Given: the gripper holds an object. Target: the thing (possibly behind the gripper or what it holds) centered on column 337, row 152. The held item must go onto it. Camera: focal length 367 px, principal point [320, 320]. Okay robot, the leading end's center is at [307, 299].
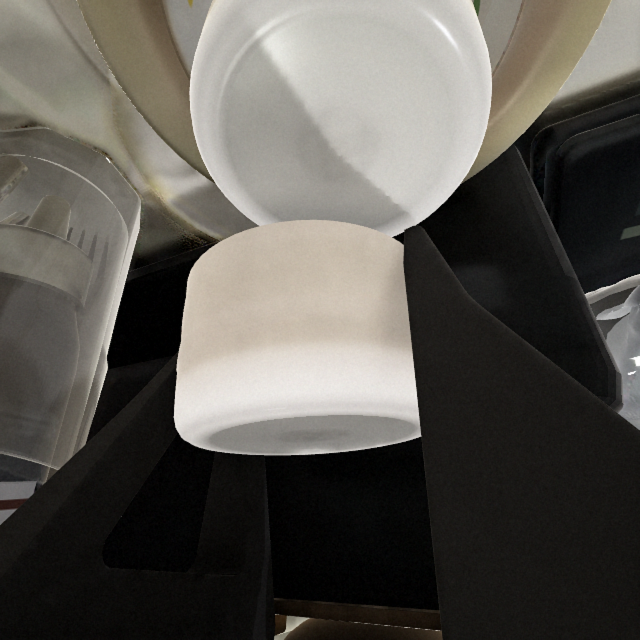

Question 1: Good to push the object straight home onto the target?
Not yet. Tilt the object's rear end 5° left and 6° to the near side, pivoting on its leading end. Shift the object 5.2 mm right and 31.6 mm to the near side. Then slide it straight on.
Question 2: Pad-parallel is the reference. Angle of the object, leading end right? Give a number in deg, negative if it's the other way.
+1
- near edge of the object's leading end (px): [307, 219]
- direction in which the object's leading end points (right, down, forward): [-0.06, -0.89, 0.46]
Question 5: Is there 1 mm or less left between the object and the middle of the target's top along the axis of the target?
no
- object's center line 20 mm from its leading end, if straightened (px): [302, 377]
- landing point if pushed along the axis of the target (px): [308, 269]
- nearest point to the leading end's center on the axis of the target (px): [337, 186]
